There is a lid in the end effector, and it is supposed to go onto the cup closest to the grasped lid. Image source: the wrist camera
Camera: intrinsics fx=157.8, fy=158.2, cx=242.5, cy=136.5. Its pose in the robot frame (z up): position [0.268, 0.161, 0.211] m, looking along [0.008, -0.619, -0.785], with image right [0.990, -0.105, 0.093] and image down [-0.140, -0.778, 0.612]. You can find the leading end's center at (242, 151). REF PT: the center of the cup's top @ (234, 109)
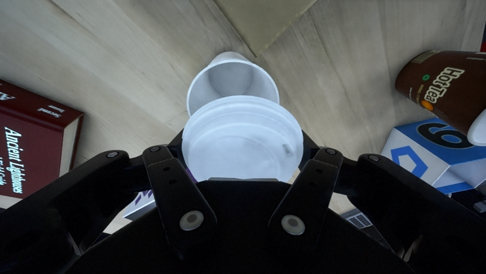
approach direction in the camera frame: [-0.09, -0.61, 0.79]
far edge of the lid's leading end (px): (246, 187)
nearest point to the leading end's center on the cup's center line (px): (237, 136)
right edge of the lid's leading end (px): (302, 148)

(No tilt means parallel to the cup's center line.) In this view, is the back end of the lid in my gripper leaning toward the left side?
Yes
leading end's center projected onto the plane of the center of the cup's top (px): (238, 122)

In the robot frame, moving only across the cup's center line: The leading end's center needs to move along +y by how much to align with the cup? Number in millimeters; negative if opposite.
13.8

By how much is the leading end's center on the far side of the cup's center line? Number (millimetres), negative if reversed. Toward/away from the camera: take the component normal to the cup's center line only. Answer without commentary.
13.7

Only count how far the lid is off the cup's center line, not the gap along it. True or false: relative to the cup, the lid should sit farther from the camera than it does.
False
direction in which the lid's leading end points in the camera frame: [0.01, -0.61, 0.79]

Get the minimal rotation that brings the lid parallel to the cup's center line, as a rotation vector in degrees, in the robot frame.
[1, 6, 0]
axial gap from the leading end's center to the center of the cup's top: 37.6 mm

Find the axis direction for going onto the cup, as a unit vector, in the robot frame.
[0.00, 0.00, -1.00]

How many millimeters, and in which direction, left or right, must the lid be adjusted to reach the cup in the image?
2.4 mm, left

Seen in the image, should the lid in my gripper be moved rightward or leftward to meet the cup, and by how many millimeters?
Leftward, 2.4 mm
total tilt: 6°
